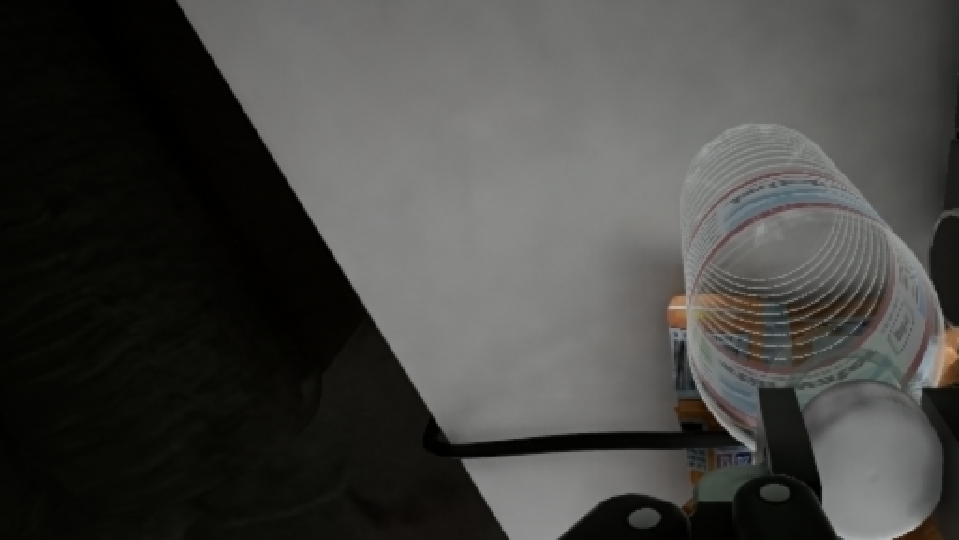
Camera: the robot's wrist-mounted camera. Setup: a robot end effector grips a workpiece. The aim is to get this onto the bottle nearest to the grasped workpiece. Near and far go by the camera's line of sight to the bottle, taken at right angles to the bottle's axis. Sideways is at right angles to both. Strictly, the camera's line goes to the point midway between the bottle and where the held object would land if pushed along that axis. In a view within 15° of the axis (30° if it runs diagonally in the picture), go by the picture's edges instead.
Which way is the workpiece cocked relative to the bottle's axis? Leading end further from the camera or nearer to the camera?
further

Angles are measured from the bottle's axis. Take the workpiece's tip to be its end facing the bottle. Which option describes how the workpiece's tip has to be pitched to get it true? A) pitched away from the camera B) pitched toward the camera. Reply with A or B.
B

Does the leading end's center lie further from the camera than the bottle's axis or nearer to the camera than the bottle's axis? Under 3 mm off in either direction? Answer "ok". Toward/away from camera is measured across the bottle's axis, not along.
ok
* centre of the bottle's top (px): x=846, y=413
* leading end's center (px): x=860, y=447
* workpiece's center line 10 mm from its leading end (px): x=871, y=473
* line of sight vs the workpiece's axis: 28°
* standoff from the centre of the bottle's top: 13.1 mm
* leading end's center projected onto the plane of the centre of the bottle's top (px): x=846, y=413
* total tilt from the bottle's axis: 6°
